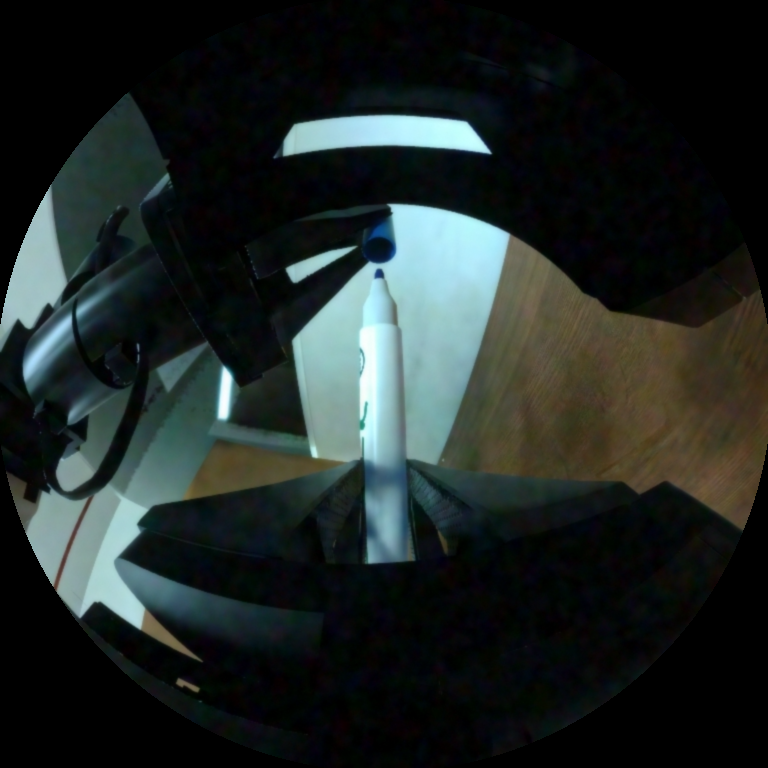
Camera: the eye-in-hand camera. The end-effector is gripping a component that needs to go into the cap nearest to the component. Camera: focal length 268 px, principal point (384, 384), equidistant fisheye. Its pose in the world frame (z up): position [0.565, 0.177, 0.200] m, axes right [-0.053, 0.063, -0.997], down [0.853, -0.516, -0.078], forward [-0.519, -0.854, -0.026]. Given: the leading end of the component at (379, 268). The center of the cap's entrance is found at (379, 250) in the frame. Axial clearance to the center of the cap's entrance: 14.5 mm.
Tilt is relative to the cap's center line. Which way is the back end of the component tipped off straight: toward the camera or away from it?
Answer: The back end is tipped away from the camera.
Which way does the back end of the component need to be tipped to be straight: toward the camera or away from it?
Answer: The back end needs to be tipped toward the camera.
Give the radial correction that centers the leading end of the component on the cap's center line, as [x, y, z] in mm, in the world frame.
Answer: [0.0, 0.6, 0.1]
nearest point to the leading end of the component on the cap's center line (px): (378, 267)
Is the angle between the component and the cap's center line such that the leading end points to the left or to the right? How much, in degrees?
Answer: left, 1°
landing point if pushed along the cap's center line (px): (379, 251)
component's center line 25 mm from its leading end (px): (380, 324)
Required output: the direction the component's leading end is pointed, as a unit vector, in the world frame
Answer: [-0.92, 0.37, 0.10]
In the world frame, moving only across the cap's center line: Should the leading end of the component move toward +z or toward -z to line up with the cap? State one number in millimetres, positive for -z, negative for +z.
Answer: -0.1
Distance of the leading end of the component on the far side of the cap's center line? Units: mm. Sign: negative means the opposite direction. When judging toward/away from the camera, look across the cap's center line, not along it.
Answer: 0.6
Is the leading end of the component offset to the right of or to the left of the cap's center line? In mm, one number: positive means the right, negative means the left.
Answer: 0.1
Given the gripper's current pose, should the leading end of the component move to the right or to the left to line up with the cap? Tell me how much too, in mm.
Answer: left, 0.1 mm
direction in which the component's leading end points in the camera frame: [-0.03, -0.99, 0.16]
